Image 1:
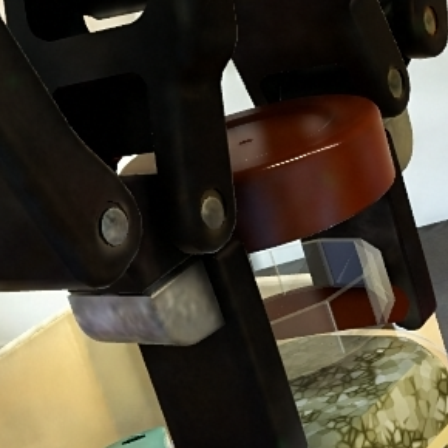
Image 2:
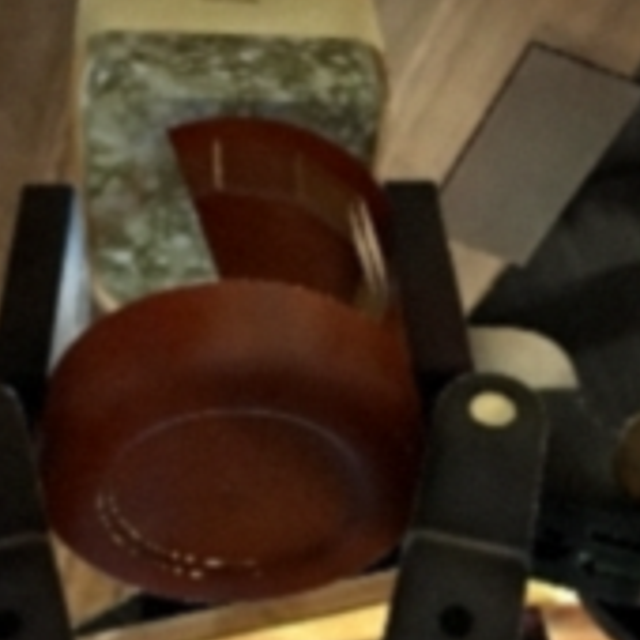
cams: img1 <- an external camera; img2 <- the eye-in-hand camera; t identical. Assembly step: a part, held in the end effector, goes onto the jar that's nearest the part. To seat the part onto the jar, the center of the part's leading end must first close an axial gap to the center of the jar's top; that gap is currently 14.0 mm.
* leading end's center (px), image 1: x=263, y=206
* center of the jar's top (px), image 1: x=269, y=283
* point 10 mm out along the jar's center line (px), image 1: x=251, y=229
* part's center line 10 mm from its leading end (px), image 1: x=247, y=149
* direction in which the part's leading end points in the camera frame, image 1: [0.28, 0.92, 0.26]
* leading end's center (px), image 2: x=232, y=417
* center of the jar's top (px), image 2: x=231, y=312
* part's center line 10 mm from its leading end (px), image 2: x=232, y=483
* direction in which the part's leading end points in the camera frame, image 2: [-0.01, -0.74, 0.67]
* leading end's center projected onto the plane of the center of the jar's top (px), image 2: x=229, y=339
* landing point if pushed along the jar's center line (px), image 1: x=289, y=282

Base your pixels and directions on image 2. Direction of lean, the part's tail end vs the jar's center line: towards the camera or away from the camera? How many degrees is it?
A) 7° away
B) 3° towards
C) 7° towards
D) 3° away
D

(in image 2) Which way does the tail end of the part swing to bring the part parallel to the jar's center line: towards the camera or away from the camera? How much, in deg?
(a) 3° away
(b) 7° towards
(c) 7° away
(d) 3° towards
d

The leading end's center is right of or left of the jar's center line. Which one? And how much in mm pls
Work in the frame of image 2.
0 mm

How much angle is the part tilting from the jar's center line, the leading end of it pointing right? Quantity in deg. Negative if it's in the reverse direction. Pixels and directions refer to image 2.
1

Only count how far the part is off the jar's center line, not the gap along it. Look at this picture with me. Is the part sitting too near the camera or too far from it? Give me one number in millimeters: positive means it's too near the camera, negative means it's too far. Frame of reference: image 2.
-4 mm

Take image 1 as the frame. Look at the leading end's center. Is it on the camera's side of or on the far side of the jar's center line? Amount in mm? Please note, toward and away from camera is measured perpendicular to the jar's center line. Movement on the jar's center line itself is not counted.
camera's side, 3 mm

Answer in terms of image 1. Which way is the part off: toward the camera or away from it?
Toward the camera, 3 mm.
